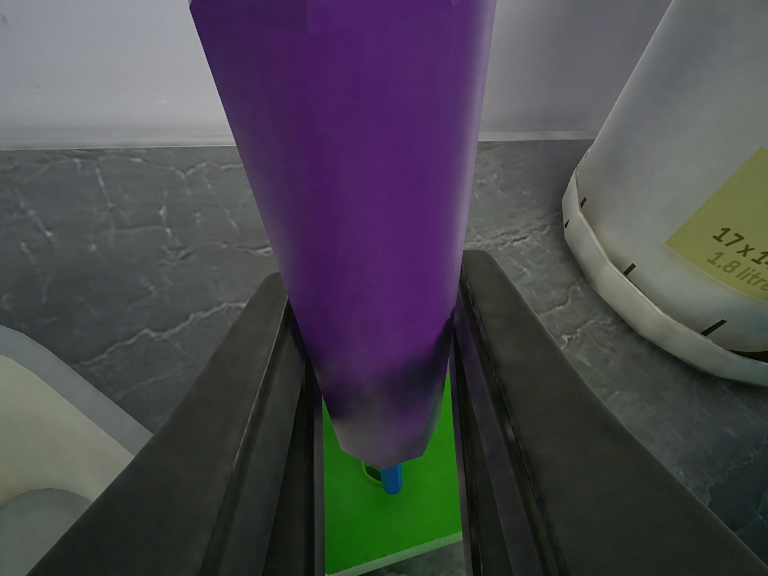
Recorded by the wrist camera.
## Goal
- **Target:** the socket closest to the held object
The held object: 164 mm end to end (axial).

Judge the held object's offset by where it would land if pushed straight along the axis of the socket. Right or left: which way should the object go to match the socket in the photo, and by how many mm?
Left, 2.6 mm
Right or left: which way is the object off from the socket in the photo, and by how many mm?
Right, 2.6 mm
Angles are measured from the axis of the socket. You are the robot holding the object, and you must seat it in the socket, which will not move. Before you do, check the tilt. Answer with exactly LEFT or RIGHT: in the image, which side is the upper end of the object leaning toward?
LEFT
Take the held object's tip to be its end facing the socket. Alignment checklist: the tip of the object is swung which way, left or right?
right
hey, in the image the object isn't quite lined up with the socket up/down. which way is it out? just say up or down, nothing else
down
